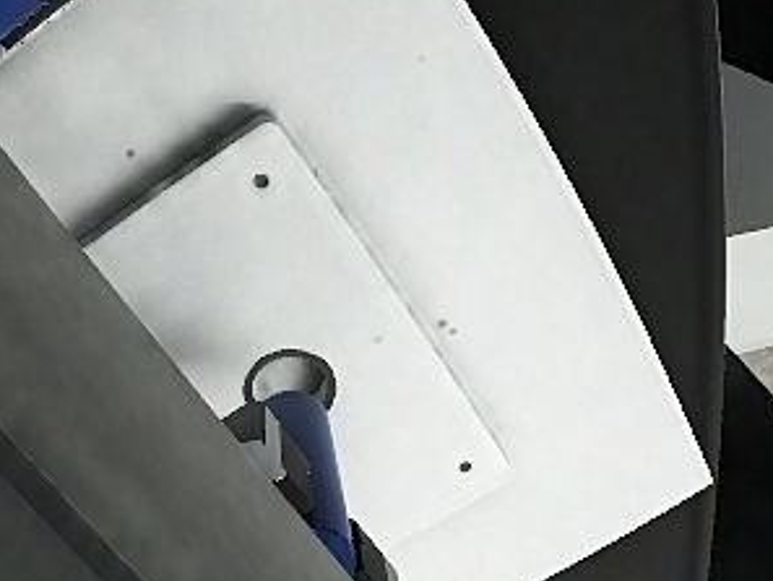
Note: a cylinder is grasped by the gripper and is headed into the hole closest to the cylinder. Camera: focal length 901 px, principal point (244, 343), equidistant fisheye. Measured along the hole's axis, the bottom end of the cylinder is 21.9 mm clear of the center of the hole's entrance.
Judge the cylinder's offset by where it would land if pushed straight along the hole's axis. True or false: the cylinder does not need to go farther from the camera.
False
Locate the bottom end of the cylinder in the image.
(290, 424)
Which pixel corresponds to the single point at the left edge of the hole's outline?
(252, 393)
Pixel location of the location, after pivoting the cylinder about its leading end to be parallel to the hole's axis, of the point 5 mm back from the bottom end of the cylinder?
(291, 437)
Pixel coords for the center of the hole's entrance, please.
(290, 390)
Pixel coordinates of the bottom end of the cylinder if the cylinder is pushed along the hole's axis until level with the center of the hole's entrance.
(286, 372)
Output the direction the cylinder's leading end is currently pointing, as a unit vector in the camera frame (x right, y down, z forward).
[-0.01, -0.39, 0.92]
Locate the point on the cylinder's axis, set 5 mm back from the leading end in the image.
(291, 435)
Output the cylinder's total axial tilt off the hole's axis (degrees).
5°
